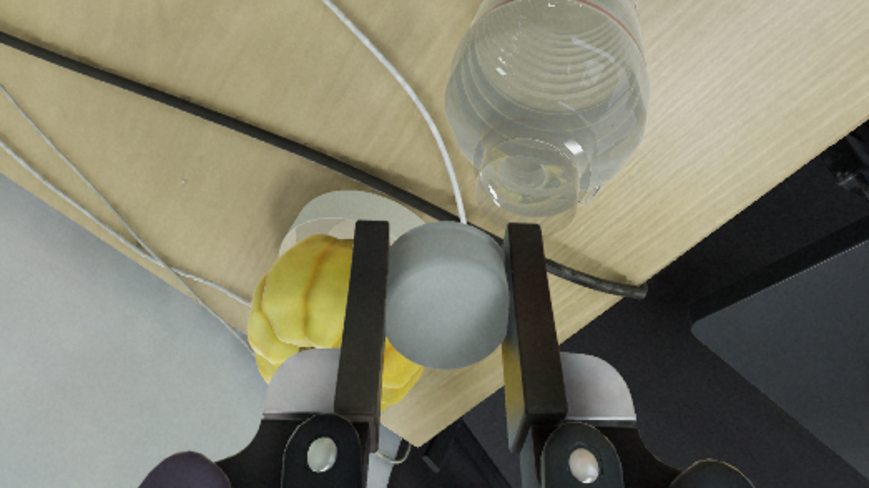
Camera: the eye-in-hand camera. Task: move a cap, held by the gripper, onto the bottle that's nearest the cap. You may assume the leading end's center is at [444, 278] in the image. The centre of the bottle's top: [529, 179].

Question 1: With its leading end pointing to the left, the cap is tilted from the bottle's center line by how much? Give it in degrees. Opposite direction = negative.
14

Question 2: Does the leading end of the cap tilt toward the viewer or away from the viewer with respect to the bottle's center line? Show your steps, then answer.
If it were straight, the cap would be seen about 50° from end-on
It's seen about 37° from end-on
Its rear end leans 50 - 37 = 13° toward the viewer, so its leading end points away from the viewer
=> Away

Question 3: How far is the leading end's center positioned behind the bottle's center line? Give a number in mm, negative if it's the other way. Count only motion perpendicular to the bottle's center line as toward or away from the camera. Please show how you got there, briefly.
Leading end at [444, 278], bottle at [529, 179]
Gap along the axis ≈ 29.5 mm
Pushed straight on, it lands at [471, 193]
Its miss has a component of 29.9 px away from the viewer
Scale that way ≈ 2.98 px/mm
Offset = 29.9 / 2.98 = 10.0 mm
=> 10.0
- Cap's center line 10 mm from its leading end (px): [446, 310]
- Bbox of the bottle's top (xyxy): [480, 137, 579, 218]
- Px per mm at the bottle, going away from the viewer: 3.1
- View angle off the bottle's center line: 38°
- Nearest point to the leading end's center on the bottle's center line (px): [512, 266]
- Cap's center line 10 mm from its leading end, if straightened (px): [432, 316]
